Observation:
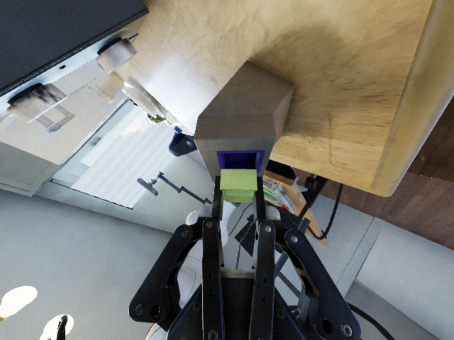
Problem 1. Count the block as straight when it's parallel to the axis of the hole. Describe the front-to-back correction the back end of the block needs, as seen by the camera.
Leaning toward the camera

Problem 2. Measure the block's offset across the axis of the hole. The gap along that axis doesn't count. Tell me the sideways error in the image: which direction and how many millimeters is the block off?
Left, 1.9 mm

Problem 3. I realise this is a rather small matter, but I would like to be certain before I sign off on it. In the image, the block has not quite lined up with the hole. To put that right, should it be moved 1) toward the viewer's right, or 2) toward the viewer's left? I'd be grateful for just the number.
1

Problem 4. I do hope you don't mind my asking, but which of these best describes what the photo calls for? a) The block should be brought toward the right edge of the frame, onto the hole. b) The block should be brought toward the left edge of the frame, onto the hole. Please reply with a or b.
a
